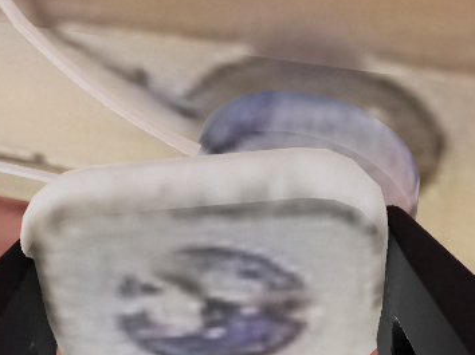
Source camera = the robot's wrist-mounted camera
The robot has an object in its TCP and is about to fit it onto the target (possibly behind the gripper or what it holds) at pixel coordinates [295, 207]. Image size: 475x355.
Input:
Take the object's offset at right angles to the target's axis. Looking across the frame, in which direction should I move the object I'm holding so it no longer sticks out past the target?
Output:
To the right.
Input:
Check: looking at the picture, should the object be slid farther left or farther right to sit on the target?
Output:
Farther right
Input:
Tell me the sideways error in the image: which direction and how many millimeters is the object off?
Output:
Left, 10.1 mm
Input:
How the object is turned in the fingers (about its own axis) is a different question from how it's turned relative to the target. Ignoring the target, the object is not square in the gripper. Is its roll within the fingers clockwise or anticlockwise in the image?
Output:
Anticlockwise
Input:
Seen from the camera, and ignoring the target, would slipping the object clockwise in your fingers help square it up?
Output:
Yes
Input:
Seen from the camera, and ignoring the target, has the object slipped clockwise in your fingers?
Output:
No
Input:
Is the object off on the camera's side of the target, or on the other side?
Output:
the camera's side
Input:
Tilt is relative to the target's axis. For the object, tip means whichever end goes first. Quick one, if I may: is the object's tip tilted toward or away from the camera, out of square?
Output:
Away
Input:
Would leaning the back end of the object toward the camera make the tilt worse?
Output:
Yes
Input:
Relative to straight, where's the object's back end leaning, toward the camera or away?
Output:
It's leaning toward the camera.
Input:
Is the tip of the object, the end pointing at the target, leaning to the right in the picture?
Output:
No
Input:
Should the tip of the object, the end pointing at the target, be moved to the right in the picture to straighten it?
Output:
Yes
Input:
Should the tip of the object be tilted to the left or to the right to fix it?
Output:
The tip should be tilted to the right.
